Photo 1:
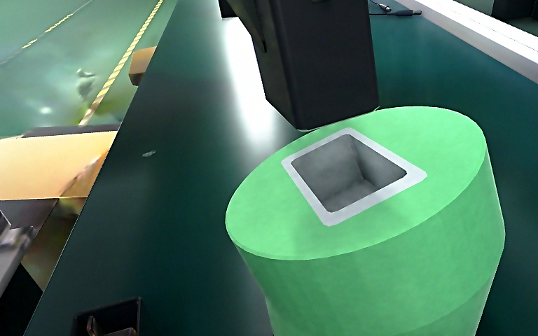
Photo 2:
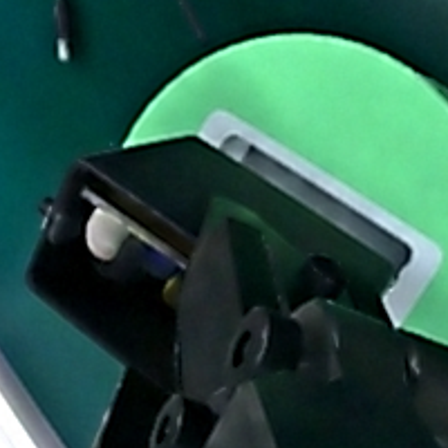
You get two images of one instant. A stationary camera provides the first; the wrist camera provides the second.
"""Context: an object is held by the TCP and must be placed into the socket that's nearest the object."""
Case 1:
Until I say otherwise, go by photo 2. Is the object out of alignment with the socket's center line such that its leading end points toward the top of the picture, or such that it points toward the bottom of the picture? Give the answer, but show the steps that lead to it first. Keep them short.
Leading end at (262, 250)
30 mm back along its center line: (194, 292)
If it were straight, that would be at (215, 267)
The difference has a component of 27.1 px toward the bottom of the picture
At about 6.22 px/mm, that's 27.1 / 6.22 = 4.4 mm
Its back end leans asin(4.4 / 30) = 8° that way, so its leading end points toward the top of the picture
Answer: up

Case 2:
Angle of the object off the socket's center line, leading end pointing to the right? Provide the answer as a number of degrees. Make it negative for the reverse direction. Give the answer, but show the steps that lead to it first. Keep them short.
Leading end at (262, 250)
30 mm back along its center line: (194, 292)
If it were straight, that would be at (215, 267)
The difference has a component of 21.7 px to the left
At about 5.95 px/mm, that's 21.7 / 5.95 = 3.6 mm
Its back end leans asin(3.6 / 30) = 7° that way, so its leading end points to the right
Answer: 7

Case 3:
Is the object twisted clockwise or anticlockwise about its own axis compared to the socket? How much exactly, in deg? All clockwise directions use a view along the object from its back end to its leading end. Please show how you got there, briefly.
Across its leading end, its midline runs from (164, 183) to (366, 321)
Matched to the socket, that would run from (164, 183) to (367, 321)
So it's rolled about 0°
Answer: 0°
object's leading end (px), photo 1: (315, 105)
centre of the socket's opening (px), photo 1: (340, 166)
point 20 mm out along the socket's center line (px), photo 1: (320, 119)
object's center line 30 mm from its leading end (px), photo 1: (298, 14)
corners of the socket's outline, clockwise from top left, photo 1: (289, 161), (347, 132), (410, 173), (329, 214)
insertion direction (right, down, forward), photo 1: [0.41, 0.83, 0.38]
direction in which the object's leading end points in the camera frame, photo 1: [0.23, 0.89, 0.40]
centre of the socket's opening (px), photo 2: (289, 239)
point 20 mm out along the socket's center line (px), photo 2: (268, 247)
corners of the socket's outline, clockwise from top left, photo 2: (229, 129), (417, 249), (349, 352), (170, 230)
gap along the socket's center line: 25.5 mm
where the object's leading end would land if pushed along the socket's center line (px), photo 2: (290, 240)
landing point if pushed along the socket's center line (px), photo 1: (339, 166)

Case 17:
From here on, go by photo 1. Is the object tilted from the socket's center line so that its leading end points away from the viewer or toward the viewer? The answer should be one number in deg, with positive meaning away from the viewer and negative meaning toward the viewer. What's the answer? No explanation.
-1
